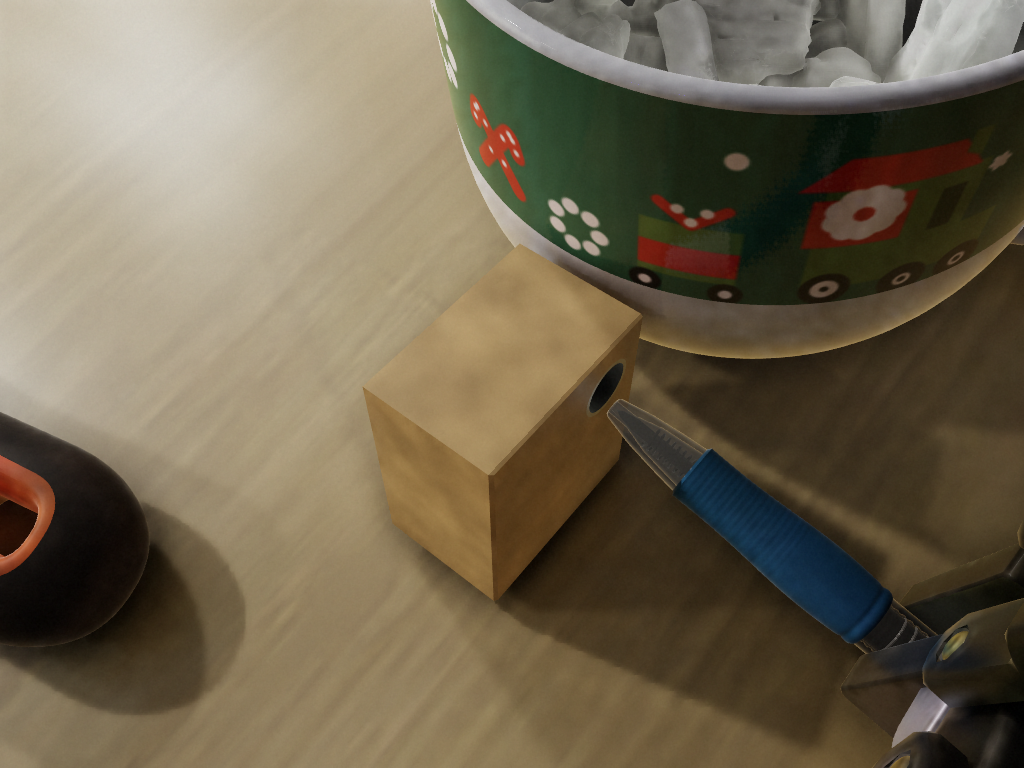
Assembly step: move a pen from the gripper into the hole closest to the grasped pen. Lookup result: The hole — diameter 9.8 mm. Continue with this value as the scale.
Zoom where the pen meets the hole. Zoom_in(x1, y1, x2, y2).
zoom_in(530, 300, 760, 530)
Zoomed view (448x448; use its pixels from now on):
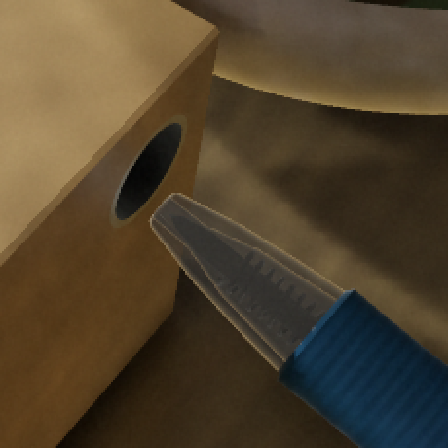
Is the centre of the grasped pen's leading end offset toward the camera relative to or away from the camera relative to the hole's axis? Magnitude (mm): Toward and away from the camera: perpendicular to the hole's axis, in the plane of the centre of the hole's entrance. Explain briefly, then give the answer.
Leading end at (161, 207), hole at (149, 171)
Gap along the axis ≈ 1.7 mm
Pushed straight in, it lands at (145, 197)
Its miss has a component of 11.2 px away from the camera
Scale that way ≈ 3.26 px/mm
Offset = 11.2 / 3.26 = 3.4 mm
Answer: 3.4 mm away
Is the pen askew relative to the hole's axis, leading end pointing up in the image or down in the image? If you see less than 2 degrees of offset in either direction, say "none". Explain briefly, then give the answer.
Leading end at (161, 207)
20 mm back along its center line: (339, 356)
If it were straight, that would be at (356, 329)
The difference has a component of 31.7 px down in the image
At about 11.79 px/mm, that's 31.7 / 11.79 = 2.7 mm
Its rear end leans asin(2.7 / 20) = 8° that way, so its leading end points up in the image
Answer: Up
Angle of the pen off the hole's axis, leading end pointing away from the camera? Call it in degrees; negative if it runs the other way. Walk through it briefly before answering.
If it were straight, the pen would be seen about 74° from end-on
It's seen about 83° from end-on
Its rear end leans 83 - 74 = 9° away from the camera, so its leading end points toward the camera
Answer: -9
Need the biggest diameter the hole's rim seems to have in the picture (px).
113
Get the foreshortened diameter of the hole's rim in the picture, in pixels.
33
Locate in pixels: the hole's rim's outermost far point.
(162, 180)
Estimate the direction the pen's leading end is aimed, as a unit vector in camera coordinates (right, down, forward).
[-0.74, -0.64, 0.21]
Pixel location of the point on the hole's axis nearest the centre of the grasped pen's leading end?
(164, 181)
